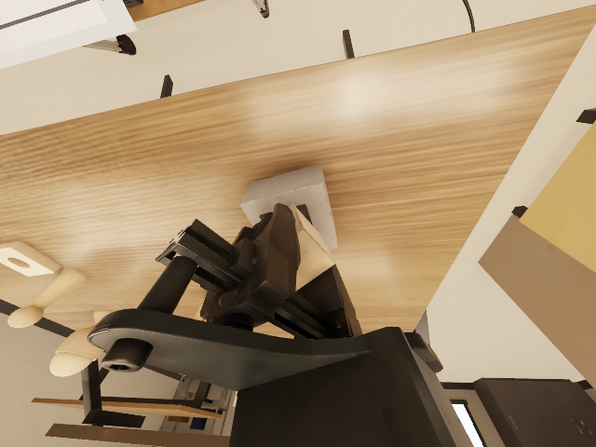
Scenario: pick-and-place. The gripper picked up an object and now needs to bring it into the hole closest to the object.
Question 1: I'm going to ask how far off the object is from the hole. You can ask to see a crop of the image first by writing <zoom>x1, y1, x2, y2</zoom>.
<zoom>220, 170, 350, 300</zoom>
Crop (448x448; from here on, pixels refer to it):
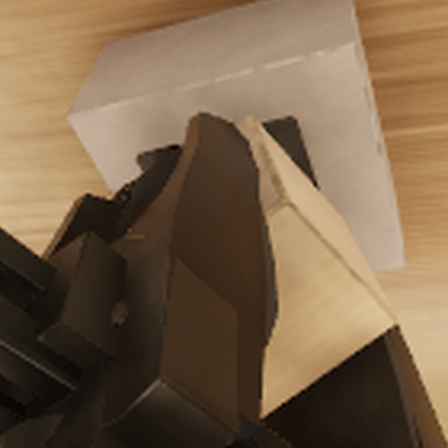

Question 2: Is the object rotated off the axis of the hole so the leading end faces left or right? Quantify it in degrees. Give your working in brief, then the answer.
Leading end at (238, 219)
10 mm back along its center line: (247, 249)
If it were straight, that would be at (233, 257)
The difference has a component of 12.1 px right
At about 5.68 px/mm, that's 12.1 / 5.68 = 2.1 mm
Its rear end leans asin(2.1 / 10) = 12° that way, so its leading end points left
Answer: Left, 12°

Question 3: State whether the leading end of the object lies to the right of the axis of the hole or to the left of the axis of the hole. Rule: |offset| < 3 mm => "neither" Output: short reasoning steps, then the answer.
Leading end at (238, 219), hole at (238, 202)
Gap along the axis ≈ 4.5 mm
Pushed straight in, it lands at (240, 203)
Its miss has a component of 2.0 px right
Scale that way ≈ 5.13 px/mm
Offset = 2.0 / 5.13 = 0.4 mm
Answer: neither

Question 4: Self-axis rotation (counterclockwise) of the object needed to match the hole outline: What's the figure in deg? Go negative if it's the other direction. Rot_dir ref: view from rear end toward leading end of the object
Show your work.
Across its leading end, its midline runs from (178, 265) to (301, 170)
Matched to the hole, that would run from (164, 247) to (312, 190)
So it's rolled about 20° counterclockwise
Answer: -20

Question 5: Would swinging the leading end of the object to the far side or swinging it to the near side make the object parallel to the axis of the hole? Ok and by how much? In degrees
Near side, 12°

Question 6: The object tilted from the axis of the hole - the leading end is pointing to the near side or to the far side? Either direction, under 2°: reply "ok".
Far side

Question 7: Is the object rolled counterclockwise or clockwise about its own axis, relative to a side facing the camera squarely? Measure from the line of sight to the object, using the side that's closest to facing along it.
Counterclockwise

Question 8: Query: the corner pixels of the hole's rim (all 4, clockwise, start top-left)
(129, 153), (295, 115), (337, 245), (193, 272)

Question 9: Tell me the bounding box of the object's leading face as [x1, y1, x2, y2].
[121, 112, 345, 309]

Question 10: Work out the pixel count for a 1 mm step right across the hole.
5.1
